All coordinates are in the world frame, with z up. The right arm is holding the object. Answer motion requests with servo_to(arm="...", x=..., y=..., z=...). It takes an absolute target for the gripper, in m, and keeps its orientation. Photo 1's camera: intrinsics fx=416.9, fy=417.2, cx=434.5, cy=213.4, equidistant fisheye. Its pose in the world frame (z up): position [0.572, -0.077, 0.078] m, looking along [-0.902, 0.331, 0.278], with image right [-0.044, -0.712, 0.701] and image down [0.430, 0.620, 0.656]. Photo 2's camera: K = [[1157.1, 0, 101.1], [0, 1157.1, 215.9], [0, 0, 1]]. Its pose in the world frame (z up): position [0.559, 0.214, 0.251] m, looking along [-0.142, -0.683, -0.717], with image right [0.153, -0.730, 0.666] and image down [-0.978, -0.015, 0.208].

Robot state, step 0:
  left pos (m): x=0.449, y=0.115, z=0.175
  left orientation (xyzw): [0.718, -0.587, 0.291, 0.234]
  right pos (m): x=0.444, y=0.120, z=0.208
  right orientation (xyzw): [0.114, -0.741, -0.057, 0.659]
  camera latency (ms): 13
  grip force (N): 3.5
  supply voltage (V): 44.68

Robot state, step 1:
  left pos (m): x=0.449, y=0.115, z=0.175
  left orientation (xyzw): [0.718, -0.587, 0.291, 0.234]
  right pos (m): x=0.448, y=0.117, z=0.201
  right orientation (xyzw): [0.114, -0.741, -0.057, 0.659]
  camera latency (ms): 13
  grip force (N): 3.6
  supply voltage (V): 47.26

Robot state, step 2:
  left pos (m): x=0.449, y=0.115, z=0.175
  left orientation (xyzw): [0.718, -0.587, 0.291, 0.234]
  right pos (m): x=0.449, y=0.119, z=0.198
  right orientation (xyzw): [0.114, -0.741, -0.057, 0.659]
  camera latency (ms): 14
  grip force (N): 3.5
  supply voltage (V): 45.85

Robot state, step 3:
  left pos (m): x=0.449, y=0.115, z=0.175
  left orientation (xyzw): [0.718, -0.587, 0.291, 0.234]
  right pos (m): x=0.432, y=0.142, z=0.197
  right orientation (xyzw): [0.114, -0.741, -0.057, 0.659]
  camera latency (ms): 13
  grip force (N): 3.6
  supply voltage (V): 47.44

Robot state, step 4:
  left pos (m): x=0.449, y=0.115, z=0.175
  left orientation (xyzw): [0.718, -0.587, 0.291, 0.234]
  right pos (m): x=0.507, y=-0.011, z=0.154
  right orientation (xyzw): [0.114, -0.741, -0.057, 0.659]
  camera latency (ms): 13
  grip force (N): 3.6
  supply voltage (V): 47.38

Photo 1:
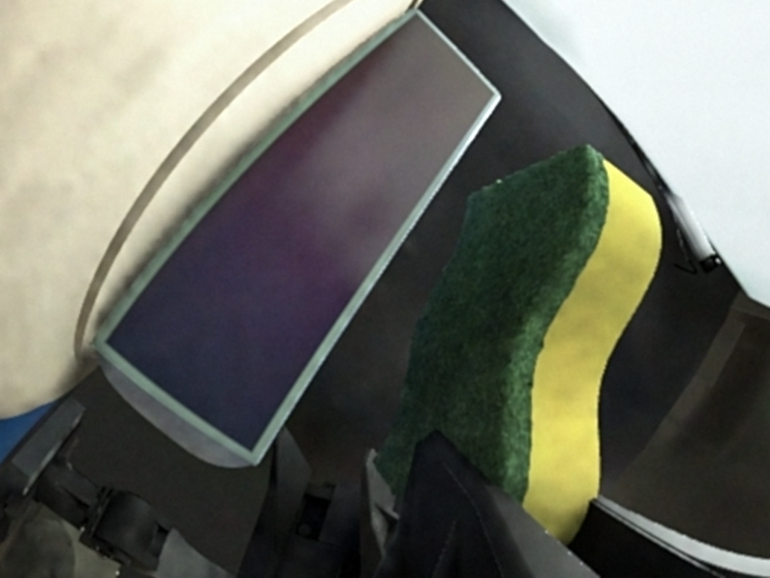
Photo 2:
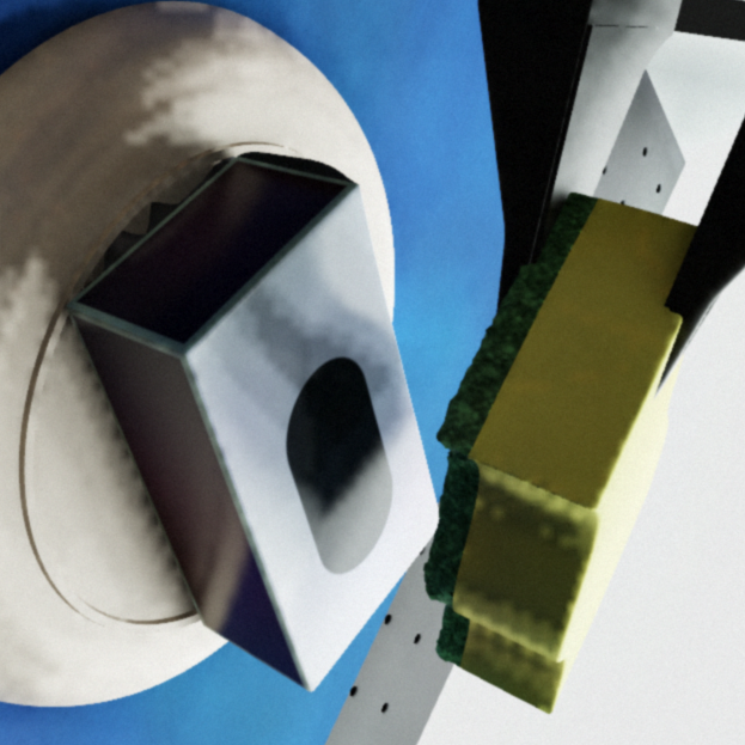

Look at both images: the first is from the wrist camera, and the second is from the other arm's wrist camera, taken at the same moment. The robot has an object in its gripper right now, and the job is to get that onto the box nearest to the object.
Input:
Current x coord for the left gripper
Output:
0.449
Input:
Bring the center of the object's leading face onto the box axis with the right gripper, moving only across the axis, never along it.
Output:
servo_to(arm="right", x=0.493, y=0.002, z=0.154)
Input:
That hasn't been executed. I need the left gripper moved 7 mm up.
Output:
servo_to(arm="left", x=0.449, y=0.115, z=0.182)
